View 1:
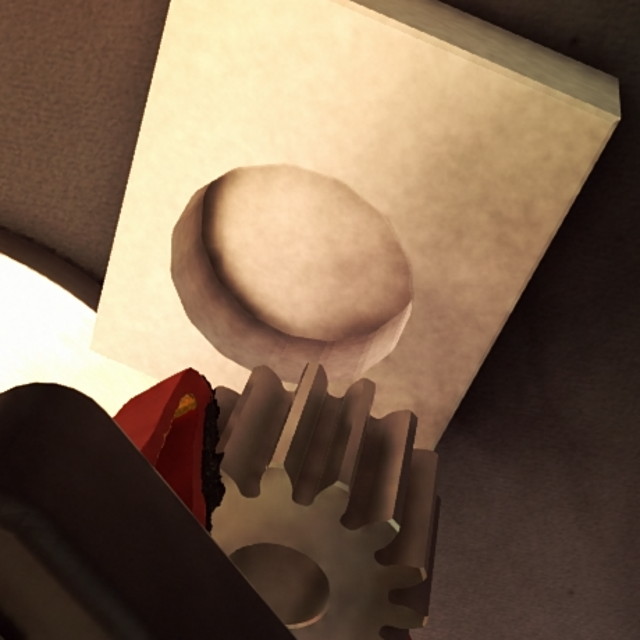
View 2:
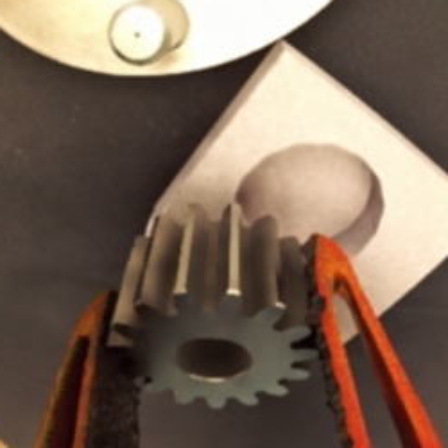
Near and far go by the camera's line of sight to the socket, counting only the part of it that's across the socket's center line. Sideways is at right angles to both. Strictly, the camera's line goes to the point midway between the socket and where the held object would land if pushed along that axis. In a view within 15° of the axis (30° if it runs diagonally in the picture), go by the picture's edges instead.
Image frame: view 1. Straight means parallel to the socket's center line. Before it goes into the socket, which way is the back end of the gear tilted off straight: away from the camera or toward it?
The back end is tilted 4° toward the camera.

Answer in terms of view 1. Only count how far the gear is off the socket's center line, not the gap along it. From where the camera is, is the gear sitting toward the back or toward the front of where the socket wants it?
back

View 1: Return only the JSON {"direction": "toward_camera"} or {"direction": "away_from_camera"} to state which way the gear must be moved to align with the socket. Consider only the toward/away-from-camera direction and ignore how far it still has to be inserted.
{"direction": "toward_camera"}

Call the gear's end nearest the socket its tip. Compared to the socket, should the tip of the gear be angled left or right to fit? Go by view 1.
Right.

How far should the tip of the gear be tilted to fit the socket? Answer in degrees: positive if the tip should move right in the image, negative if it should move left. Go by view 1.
+2°

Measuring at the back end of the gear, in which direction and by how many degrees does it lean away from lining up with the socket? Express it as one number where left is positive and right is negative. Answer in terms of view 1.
-2°

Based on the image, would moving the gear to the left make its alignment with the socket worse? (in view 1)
No

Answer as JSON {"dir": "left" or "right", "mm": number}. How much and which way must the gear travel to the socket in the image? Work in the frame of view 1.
{"dir": "left", "mm": 17.3}
